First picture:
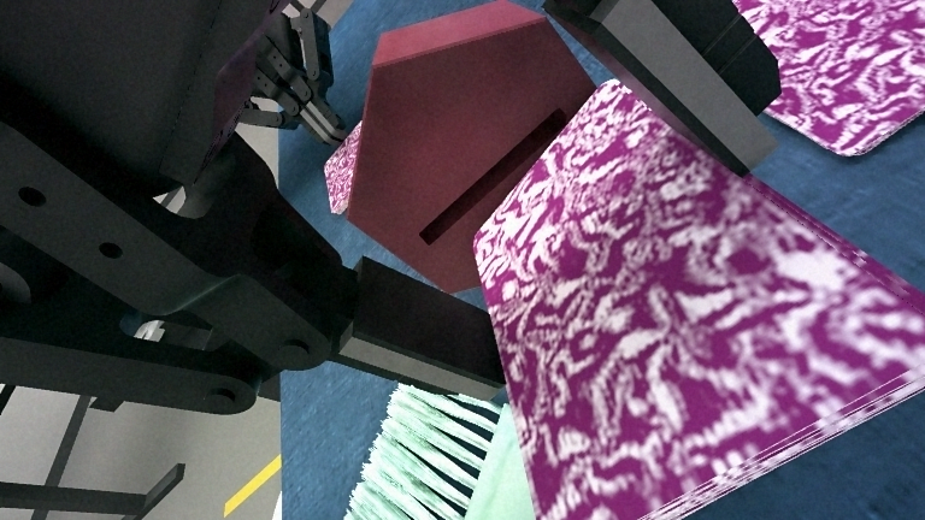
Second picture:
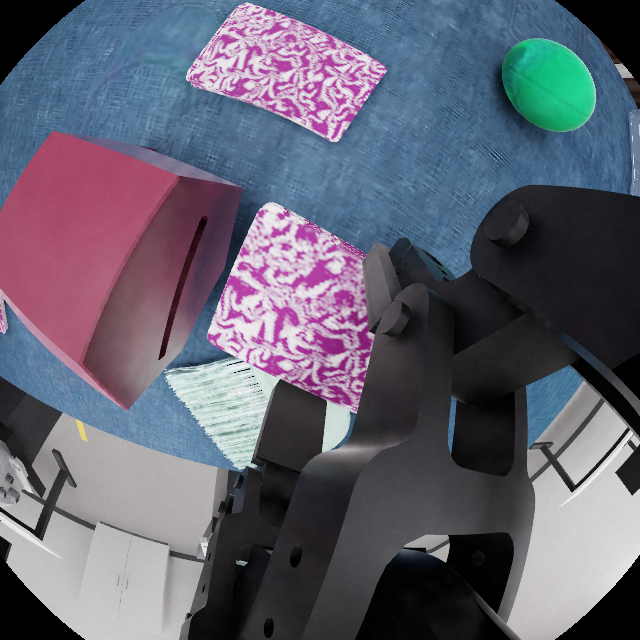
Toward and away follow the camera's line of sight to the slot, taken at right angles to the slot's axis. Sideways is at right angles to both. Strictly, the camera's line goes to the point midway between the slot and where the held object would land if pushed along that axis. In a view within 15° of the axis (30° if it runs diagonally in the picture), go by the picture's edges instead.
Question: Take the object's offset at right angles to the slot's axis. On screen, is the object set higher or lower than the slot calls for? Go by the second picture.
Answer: higher

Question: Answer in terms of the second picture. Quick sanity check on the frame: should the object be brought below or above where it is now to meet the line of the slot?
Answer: Below

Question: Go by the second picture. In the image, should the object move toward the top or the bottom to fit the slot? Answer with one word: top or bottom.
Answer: bottom

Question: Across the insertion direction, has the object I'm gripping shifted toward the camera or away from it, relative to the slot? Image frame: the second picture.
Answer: It has shifted toward the camera.

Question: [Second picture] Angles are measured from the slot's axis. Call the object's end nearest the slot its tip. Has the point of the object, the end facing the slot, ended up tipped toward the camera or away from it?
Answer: Toward the camera

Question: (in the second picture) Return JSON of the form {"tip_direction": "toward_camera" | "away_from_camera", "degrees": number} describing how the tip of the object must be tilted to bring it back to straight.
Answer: {"tip_direction": "away_from_camera", "degrees": 3}

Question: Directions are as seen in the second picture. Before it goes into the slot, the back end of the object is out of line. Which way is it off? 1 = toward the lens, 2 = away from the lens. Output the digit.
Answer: 2
